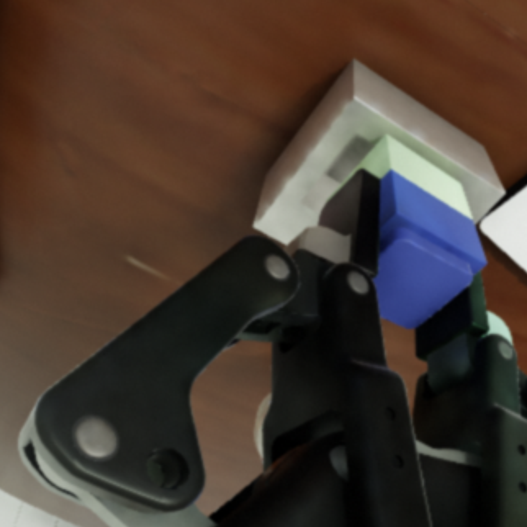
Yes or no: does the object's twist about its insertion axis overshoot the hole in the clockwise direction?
Yes

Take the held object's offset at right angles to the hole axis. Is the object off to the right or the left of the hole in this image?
The right

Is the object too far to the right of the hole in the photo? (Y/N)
Y
